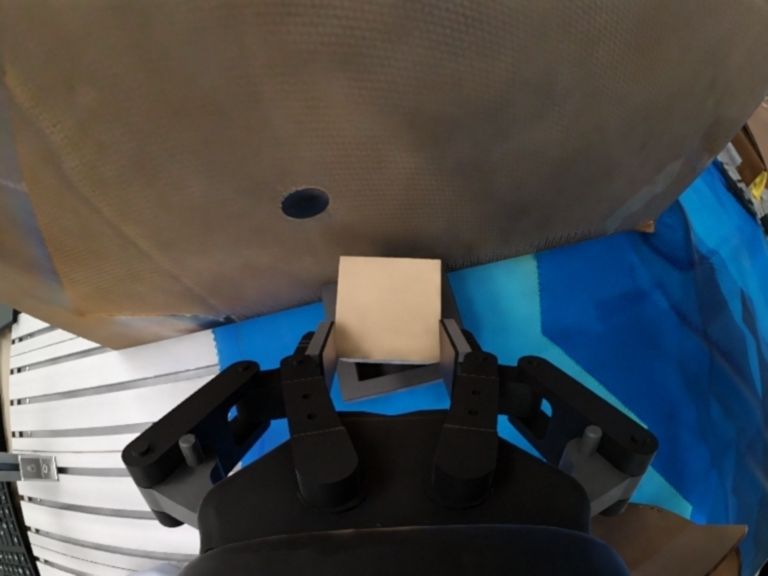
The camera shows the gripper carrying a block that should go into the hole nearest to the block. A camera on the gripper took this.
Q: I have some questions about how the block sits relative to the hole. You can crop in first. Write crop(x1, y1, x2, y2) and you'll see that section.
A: crop(300, 240, 470, 410)
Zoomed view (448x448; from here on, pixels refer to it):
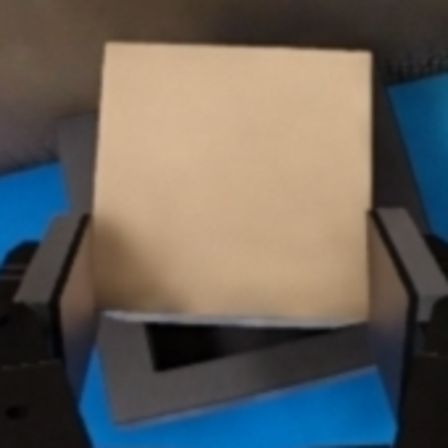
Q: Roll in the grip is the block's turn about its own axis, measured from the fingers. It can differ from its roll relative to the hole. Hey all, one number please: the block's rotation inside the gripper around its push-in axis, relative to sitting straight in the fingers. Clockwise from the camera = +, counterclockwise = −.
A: 3°
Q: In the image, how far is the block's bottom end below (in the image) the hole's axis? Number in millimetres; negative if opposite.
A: -4
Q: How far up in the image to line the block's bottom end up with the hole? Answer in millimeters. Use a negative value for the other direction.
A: -4
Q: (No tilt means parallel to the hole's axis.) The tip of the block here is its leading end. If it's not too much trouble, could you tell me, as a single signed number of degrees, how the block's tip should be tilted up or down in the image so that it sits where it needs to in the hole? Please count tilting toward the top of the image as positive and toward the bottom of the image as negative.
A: -7°
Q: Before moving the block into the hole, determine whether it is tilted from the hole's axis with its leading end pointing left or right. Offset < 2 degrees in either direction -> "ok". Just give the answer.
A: ok
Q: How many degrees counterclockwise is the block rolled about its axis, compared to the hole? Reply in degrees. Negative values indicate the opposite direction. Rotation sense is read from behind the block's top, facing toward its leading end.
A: -15
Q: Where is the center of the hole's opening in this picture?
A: (231, 253)
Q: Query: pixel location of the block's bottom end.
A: (232, 218)
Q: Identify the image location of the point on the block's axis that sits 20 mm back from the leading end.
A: (232, 204)
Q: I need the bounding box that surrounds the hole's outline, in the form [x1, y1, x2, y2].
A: [113, 140, 353, 373]
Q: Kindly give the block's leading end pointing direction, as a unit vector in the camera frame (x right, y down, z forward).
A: [0.01, 0.25, 0.97]
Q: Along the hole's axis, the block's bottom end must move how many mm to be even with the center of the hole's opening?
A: Unclear when looking along the axis: probably 13 to 36 mm. A look from the side would settle it.
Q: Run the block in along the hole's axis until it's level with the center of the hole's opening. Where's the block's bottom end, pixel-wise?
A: (230, 239)
